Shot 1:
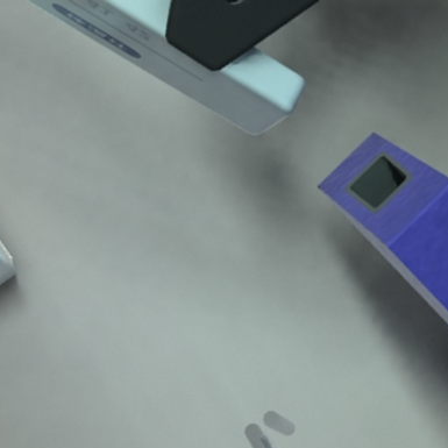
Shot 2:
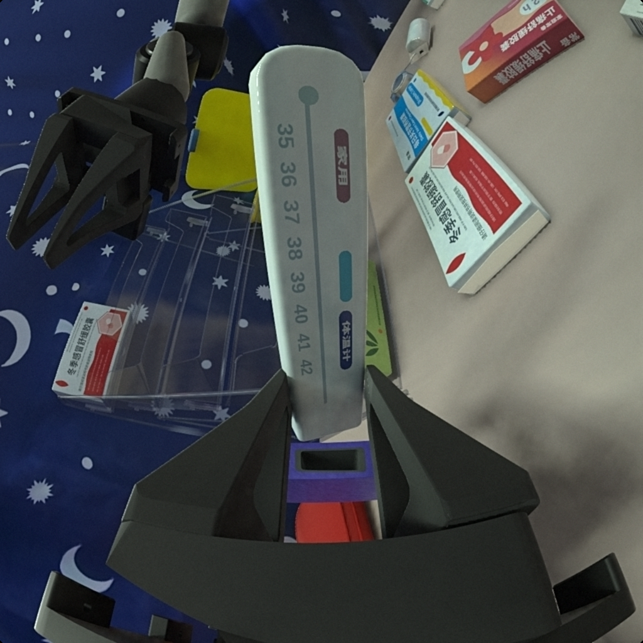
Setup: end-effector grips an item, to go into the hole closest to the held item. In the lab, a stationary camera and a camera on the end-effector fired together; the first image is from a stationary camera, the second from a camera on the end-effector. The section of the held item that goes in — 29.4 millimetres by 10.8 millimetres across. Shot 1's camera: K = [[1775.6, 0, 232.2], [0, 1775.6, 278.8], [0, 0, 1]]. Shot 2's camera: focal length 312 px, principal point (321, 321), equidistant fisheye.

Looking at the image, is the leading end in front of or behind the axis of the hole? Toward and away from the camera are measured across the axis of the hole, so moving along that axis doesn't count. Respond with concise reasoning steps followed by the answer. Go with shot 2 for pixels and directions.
Shot 2: leading end at (328, 428), hole at (329, 460)
Shot 1: leading end at (284, 110), hole at (379, 181)
Let g be the gap along the axis, d the offset away from shot 2's camera, and s the offset to the right in shot 2
s ≈ 0.4 mm
In shot 2 it looks 14.2 mm out along the axis: 0.34 g + 0.94 d = 14.2
In shot 1 it looks 27.6 mm out along the axis: 0.96 g - 0.03 d + 0.27 s = 27.6
Solving: g = 28.8 mm, d = 4.7 mm
Answer: Behind

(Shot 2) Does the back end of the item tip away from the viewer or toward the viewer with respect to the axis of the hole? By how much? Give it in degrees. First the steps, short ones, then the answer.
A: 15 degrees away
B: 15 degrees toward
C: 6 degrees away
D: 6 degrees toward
If it were straight, the item would be seen about 26° from end-on
It's seen about 41° from end-on
Its back end leans 41 - 26 = 15° away from the viewer, so its leading end points toward the viewer
Answer: A

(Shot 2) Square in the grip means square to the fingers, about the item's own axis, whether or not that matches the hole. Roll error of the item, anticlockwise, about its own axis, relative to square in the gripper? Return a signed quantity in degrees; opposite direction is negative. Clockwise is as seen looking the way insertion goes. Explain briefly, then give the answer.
Across its leading end, its midline runs from (298, 437) to (356, 419)
Square in the fingers, that would run from (297, 429) to (359, 427)
So it's rolled about 20° anticlockwise
Answer: +20

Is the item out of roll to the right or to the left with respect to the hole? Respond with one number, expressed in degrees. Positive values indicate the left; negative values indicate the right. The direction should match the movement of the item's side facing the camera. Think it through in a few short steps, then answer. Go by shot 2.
Across its leading end, its midline runs from (298, 437) to (356, 419)
Matched to the hole, that would run from (297, 429) to (359, 427)
So it's rolled about 21° to the right
Answer: -21
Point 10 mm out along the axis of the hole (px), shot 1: (351, 151)
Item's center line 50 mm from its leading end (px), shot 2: (322, 332)
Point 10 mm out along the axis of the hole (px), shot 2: (329, 453)
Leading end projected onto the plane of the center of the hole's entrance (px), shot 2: (330, 452)
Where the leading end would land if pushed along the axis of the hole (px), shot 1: (364, 194)
